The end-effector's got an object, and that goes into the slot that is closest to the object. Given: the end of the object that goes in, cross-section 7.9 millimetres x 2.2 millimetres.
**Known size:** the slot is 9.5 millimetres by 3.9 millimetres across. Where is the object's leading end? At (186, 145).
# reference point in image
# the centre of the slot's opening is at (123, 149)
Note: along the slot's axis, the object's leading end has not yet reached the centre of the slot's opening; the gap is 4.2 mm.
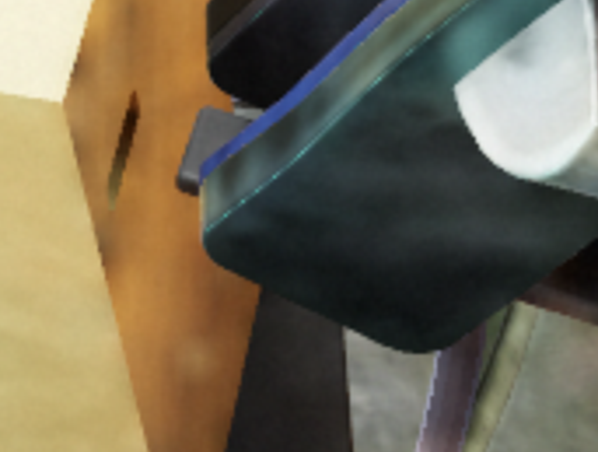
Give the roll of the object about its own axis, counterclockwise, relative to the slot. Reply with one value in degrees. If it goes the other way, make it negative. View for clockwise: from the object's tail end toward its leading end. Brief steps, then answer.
Across its leading end, its midline runs from (174, 183) to (198, 108)
Matched to the slot, that would run from (173, 188) to (199, 103)
So it's rolled about 9° clockwise
So: -9

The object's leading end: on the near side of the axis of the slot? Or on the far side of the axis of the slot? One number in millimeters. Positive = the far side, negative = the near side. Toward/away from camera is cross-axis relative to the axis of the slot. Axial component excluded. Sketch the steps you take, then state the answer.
Leading end at (186, 145), slot at (123, 149)
Gap along the axis ≈ 4.2 mm
Pushed straight in, it lands at (132, 137)
Its miss has a component of 7.9 px to the far side
Scale that way ≈ 2.96 px/mm
Offset = 7.9 / 2.96 = 2.7 mm
So: +2.7

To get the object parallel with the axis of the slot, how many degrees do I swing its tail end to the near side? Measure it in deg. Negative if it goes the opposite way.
+10

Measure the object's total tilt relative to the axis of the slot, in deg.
13°
